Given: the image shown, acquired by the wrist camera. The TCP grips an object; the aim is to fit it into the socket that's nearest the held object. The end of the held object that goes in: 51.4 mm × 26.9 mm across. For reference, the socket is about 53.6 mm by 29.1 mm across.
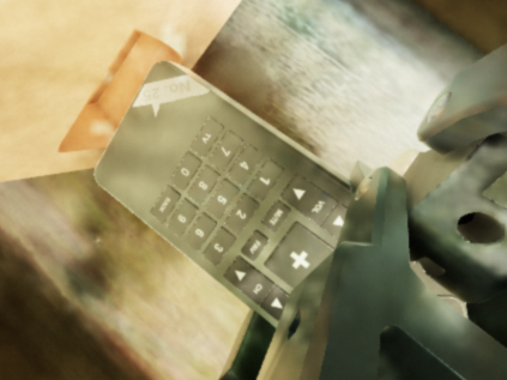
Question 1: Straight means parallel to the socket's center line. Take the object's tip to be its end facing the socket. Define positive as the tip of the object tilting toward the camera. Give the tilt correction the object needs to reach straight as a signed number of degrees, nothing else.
-8
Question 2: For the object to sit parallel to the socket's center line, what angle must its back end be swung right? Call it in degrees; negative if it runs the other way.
-12
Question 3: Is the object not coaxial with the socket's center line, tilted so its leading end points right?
No
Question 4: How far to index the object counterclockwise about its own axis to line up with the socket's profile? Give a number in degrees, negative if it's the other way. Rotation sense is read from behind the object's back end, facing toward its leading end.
1
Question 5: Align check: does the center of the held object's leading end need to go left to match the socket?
Yes
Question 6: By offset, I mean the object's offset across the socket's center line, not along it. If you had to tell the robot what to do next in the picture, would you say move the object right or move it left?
I'd say move it left.
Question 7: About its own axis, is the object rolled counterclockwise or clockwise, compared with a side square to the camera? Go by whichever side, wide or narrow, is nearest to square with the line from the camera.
Counterclockwise
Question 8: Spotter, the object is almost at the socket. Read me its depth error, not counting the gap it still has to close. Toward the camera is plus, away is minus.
-5.1 mm
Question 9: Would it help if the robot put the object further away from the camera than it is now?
No
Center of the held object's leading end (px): (143, 115)
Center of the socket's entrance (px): (126, 98)
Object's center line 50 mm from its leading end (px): (248, 193)
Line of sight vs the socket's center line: 52 degrees
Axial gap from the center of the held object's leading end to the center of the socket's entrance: 7.0 mm
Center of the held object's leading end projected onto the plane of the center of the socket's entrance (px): (133, 103)
